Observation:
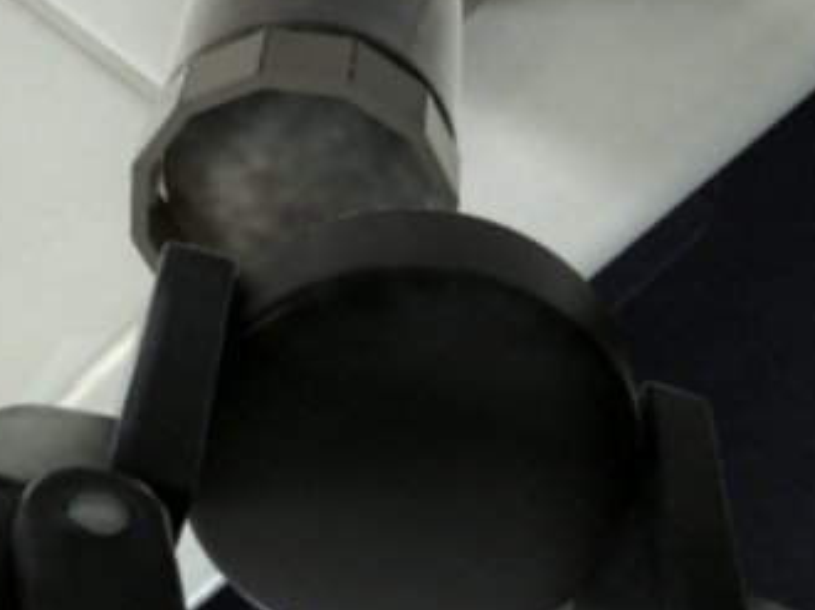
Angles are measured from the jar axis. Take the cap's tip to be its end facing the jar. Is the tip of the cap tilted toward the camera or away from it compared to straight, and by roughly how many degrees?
Away from the camera, 5°
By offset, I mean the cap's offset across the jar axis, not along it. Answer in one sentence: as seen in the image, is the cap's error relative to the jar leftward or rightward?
Its error is rightward.
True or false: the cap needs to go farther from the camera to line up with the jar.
True
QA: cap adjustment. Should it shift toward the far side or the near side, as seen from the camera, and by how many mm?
Far side, 2.6 mm
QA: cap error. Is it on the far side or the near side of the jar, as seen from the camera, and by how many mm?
Near side, 2.6 mm
